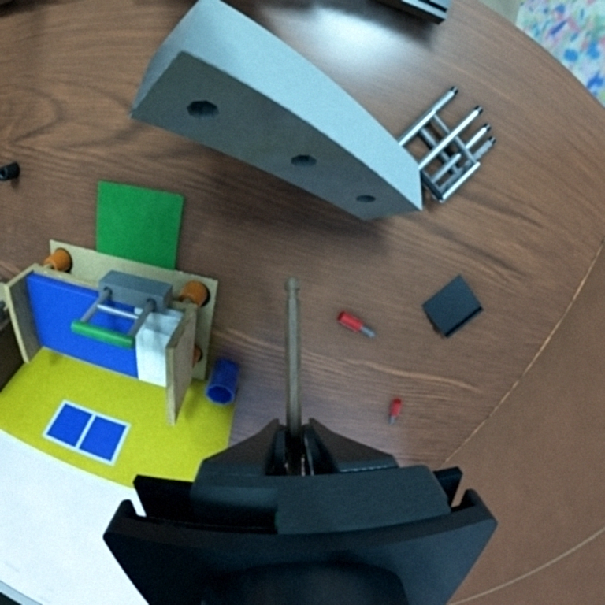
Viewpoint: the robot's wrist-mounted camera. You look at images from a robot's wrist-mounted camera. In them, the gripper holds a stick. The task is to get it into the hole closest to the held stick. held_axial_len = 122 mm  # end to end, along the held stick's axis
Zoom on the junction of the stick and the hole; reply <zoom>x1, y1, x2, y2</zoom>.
<zoom>180, 100, 440, 360</zoom>
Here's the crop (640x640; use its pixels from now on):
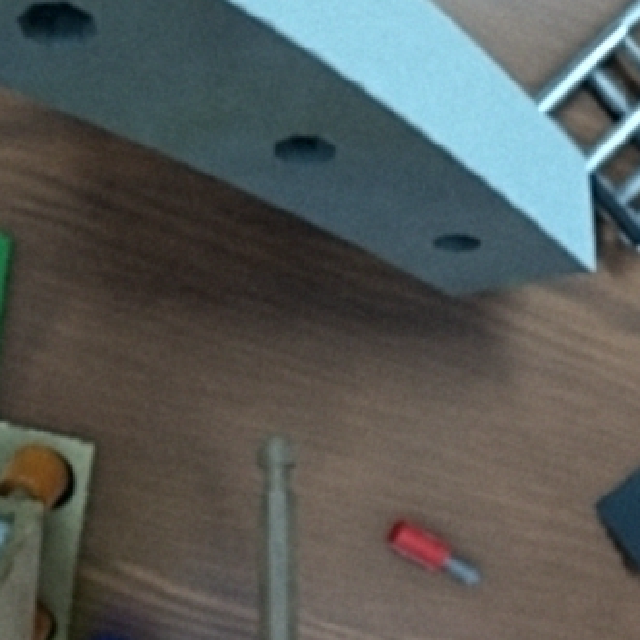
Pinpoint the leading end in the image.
[276, 437]
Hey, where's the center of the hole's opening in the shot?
[304, 151]
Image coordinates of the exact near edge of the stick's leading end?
[276, 435]
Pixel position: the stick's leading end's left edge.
[259, 437]
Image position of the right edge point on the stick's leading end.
[293, 437]
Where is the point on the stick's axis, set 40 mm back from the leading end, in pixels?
[278, 633]
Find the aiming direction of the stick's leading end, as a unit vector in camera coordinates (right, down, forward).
[-0.01, -1.00, 0.05]
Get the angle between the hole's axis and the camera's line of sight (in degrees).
60°
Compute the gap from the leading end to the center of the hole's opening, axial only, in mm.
66.1 mm
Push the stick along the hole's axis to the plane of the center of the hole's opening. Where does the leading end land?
[291, 151]
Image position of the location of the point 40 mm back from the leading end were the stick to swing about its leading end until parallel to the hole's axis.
[267, 633]
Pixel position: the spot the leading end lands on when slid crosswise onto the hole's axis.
[290, 438]
